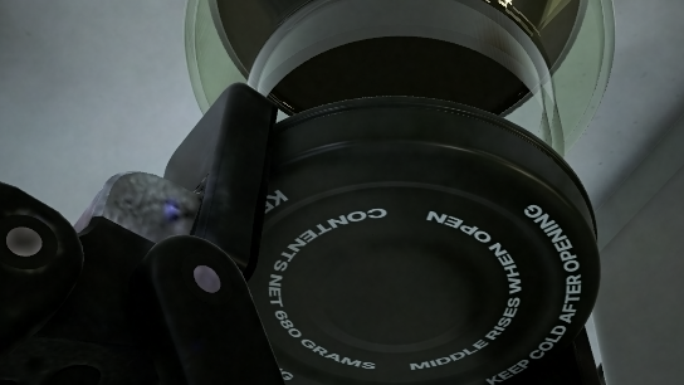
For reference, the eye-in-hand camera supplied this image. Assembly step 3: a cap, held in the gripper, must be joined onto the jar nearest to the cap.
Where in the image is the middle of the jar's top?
(400, 166)

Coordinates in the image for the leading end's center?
(395, 256)

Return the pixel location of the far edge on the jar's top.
(400, 274)

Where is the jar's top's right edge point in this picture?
(564, 165)

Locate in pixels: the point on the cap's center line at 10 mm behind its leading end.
(395, 302)

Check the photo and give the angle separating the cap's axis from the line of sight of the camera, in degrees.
47

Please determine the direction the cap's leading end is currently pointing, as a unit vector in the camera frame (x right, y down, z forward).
[0.00, -0.71, 0.70]

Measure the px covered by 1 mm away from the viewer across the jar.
4.1

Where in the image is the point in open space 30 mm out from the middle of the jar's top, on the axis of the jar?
(401, 292)

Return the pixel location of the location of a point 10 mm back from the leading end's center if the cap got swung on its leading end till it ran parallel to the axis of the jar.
(395, 302)

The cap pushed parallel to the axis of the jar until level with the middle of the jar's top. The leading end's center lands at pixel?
(394, 177)

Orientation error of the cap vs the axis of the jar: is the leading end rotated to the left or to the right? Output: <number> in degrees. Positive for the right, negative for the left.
0

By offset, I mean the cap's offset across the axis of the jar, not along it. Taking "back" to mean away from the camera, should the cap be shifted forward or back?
forward

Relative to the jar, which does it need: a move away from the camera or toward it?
toward

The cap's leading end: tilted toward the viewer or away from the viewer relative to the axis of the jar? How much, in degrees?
1° away

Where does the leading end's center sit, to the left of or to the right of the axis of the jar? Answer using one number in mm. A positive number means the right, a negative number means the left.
-1.0
